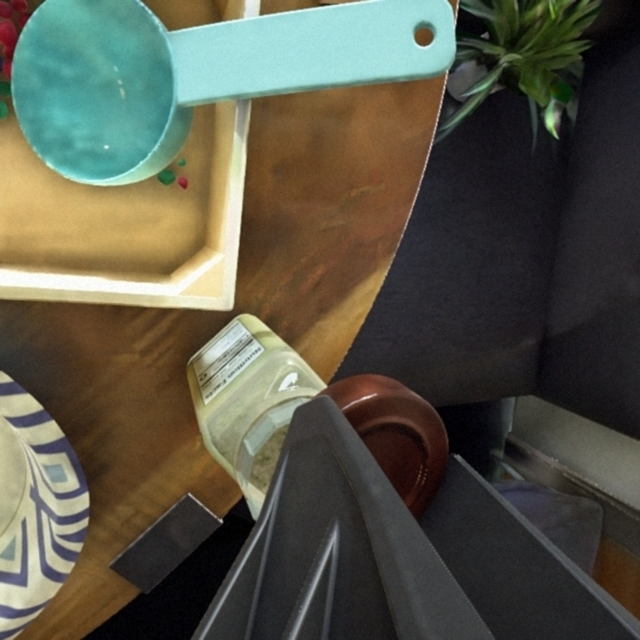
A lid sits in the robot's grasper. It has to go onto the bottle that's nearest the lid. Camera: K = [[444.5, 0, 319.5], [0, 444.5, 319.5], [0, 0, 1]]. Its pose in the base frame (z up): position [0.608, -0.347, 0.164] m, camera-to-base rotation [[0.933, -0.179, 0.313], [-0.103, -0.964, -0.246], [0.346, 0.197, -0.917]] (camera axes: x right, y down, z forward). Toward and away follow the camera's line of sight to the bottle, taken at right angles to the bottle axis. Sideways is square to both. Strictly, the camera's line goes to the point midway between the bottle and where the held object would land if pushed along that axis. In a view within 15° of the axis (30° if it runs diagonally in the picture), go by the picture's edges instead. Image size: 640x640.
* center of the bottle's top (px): (310, 474)
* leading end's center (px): (355, 451)
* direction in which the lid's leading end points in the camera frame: [-0.39, -0.24, 0.89]
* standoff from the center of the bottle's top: 6.6 mm
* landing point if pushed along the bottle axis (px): (346, 440)
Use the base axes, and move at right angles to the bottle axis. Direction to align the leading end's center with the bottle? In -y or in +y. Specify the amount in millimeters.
-y, 7.2 mm
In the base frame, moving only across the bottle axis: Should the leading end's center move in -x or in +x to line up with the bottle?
-x
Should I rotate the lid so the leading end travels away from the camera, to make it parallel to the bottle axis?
yes
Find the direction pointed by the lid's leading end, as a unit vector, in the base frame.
[-0.04, 0.06, -1.00]
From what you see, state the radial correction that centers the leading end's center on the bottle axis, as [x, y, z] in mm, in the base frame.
[-11.6, -7.2, 0.0]
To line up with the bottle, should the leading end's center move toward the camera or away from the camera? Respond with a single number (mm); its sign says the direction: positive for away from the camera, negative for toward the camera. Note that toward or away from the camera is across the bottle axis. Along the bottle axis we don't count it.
1.2
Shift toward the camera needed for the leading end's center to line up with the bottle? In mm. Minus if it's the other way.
-1.2
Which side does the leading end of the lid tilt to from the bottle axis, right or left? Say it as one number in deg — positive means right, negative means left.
0
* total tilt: 4°
